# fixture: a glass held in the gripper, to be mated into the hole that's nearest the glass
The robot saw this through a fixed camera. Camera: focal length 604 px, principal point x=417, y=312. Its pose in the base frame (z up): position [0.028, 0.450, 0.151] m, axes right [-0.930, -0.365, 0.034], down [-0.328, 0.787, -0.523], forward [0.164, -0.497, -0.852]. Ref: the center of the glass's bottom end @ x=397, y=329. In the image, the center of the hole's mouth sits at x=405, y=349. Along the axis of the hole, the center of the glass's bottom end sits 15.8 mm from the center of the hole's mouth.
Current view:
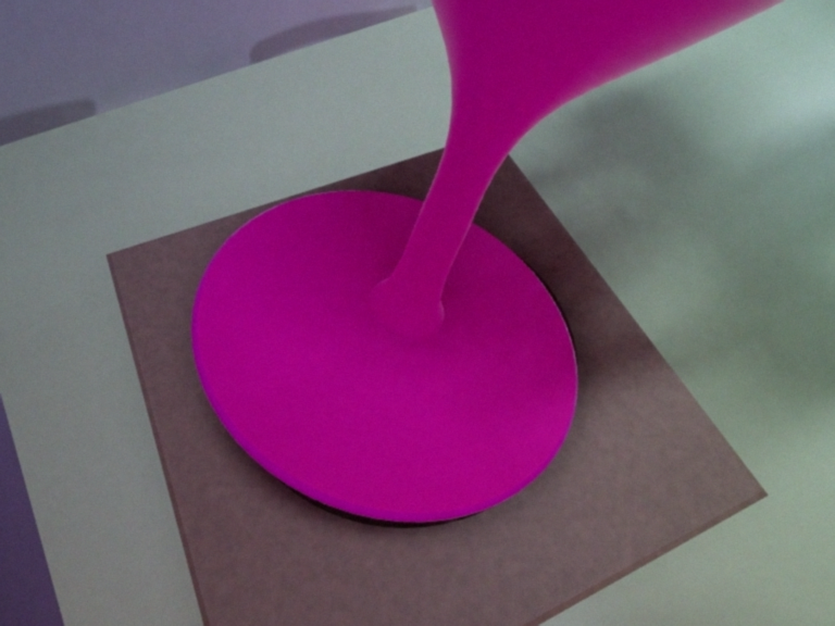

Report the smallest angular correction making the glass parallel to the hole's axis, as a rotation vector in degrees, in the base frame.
[-11, 11, 0]
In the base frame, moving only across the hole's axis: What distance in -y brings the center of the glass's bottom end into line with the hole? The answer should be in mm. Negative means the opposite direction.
4.6
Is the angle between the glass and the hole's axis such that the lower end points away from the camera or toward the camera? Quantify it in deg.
toward, 7°
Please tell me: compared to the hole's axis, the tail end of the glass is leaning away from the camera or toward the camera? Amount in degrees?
away, 7°
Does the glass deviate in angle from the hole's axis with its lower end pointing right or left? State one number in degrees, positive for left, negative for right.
14
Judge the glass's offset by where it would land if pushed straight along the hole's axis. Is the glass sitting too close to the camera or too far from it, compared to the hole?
Too close
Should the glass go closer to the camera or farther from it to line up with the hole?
Farther
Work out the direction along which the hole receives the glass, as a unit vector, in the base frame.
[0.00, 0.00, -1.00]
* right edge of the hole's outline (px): x=576, y=352
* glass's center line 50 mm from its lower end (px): x=489, y=115
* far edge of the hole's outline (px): x=408, y=216
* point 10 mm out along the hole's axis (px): x=406, y=326
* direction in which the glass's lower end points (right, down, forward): [-0.27, 0.59, 0.76]
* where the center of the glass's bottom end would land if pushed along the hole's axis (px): x=396, y=365
